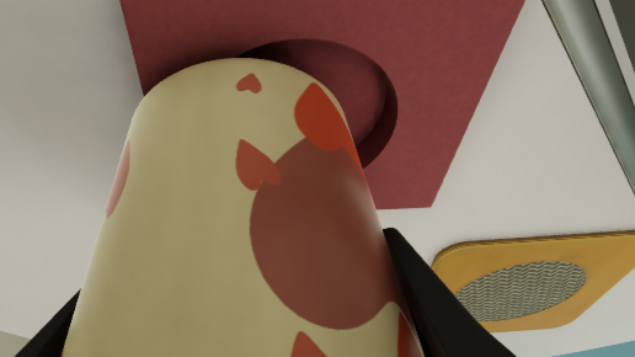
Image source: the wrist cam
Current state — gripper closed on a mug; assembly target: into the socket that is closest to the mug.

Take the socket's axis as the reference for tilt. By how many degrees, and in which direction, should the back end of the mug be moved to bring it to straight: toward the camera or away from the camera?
5°, toward the camera
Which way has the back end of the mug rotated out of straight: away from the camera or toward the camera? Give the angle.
Away from the camera, 5°
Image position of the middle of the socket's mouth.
(294, 129)
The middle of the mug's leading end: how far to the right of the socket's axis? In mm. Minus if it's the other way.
-21
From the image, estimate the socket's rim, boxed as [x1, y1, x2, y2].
[190, 38, 398, 194]
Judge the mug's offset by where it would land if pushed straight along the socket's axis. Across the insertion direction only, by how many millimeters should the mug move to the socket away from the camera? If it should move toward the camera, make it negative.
+2 mm
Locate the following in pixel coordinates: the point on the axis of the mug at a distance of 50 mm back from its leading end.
(242, 272)
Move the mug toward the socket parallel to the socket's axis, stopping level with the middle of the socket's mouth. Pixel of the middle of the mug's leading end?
(240, 131)
